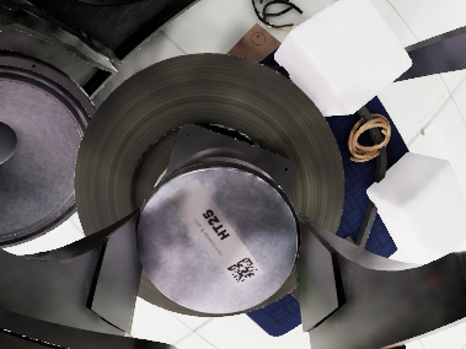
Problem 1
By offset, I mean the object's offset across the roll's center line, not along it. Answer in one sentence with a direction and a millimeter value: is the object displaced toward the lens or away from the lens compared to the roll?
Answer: It is displaced 7 mm toward the lens.
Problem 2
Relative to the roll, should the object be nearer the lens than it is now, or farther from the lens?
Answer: Farther
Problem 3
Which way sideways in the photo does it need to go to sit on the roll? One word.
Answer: left
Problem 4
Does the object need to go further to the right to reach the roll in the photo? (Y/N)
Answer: N
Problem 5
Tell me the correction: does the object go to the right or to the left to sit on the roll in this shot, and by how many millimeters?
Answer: To the left, 12 millimeters
